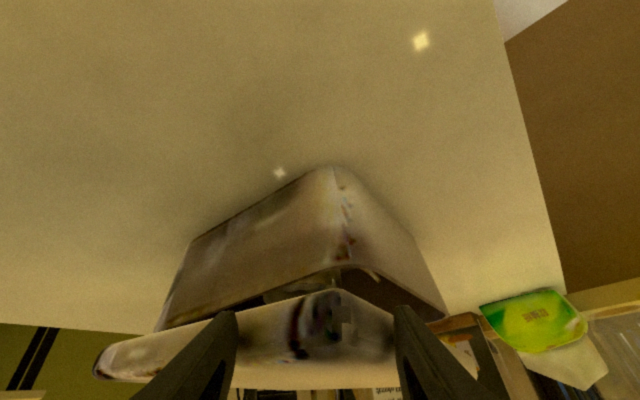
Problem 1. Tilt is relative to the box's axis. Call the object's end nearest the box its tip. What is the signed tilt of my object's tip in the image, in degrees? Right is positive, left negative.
5°
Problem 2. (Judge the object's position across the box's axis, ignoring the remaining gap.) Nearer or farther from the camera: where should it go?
farther
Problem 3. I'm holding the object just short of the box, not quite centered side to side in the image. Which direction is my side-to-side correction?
Rightward.
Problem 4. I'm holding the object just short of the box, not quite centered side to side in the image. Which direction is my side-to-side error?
Leftward.
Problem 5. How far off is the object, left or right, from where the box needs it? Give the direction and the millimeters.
10.5 mm left
